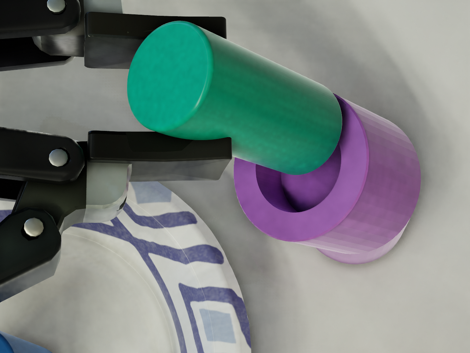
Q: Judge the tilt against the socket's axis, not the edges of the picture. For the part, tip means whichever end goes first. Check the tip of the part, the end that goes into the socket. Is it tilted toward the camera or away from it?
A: Toward the camera
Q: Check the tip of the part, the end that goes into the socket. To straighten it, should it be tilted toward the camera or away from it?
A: Away from it
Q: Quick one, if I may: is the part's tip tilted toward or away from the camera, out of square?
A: Toward
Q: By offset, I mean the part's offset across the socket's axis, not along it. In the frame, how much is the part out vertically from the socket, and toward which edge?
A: 10 mm, toward the top edge
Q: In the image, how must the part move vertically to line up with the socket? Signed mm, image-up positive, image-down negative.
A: -10 mm
